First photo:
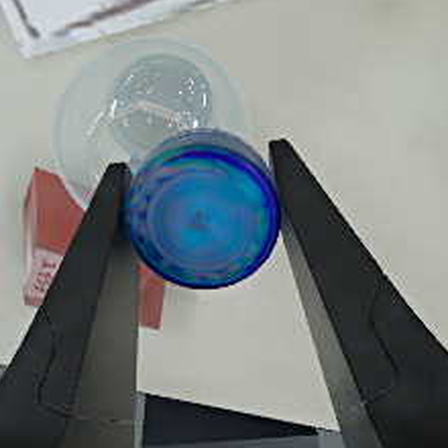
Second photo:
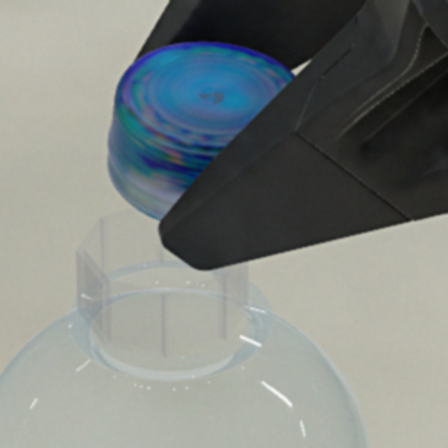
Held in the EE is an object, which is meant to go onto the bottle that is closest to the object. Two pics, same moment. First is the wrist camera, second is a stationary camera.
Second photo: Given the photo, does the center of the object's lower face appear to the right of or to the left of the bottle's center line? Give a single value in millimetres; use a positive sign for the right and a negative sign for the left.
7.0
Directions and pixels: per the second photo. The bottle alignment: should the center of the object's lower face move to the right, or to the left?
left
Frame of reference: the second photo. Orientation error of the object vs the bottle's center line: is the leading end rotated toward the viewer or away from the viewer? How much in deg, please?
away, 5°
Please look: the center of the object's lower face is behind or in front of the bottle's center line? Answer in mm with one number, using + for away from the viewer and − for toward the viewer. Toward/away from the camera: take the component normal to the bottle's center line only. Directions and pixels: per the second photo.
14.9
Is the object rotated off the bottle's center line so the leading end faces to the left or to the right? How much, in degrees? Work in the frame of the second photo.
left, 5°
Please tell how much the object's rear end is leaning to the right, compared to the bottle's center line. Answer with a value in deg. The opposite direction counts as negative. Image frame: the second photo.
5
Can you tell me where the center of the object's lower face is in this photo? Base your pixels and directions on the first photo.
(203, 194)
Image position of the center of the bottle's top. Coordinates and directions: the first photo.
(141, 159)
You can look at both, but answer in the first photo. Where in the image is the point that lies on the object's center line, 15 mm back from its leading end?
(200, 221)
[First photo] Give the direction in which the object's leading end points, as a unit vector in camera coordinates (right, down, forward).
[0.12, -0.25, 0.96]
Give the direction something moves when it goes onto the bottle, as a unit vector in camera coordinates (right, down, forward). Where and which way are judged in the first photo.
[0.03, -0.16, 0.99]
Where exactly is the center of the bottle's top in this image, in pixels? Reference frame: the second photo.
(162, 247)
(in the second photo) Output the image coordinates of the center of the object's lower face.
(205, 171)
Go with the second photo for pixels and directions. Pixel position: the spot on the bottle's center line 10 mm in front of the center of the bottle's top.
(161, 194)
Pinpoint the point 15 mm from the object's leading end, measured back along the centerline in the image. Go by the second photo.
(213, 97)
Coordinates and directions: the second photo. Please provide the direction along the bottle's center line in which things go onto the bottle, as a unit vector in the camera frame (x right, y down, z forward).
[0.02, 0.82, 0.57]
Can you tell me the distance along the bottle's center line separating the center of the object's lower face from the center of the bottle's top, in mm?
5.0 mm
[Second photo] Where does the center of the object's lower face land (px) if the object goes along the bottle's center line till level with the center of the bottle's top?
(205, 197)
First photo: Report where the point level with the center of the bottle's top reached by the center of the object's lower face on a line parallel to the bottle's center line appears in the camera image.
(201, 189)
